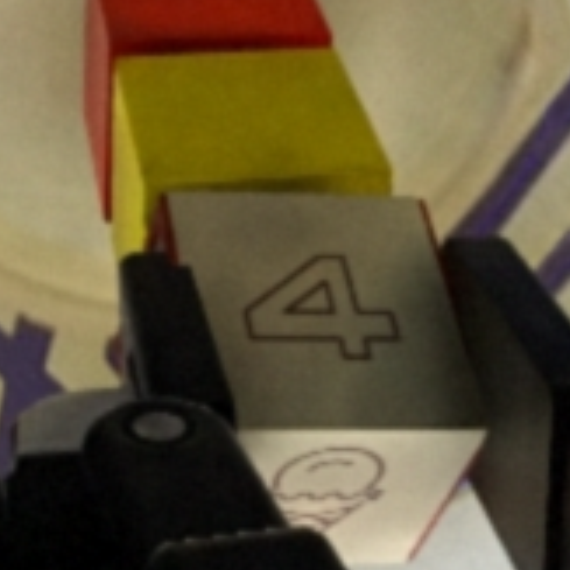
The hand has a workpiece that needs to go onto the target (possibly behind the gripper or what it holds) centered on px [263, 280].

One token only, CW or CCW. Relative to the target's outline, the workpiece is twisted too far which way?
CW
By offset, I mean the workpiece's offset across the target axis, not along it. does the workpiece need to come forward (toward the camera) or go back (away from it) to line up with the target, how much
back, 6.2 mm
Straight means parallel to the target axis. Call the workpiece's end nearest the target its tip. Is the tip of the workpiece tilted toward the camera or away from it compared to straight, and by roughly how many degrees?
Toward the camera, 15°
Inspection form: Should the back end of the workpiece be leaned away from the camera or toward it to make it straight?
The back end should be leaned 15° toward the camera.
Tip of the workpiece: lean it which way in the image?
Left
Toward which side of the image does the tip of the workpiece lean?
Right
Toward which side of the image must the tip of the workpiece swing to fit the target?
Left
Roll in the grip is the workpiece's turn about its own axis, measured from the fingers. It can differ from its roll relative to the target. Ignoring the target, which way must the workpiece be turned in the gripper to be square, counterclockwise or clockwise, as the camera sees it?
It must be turned counterclockwise in the gripper.
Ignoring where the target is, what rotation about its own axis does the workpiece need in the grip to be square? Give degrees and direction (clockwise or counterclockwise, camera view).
8° counterclockwise
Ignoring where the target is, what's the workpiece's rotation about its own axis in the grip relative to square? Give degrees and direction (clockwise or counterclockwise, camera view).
8° clockwise
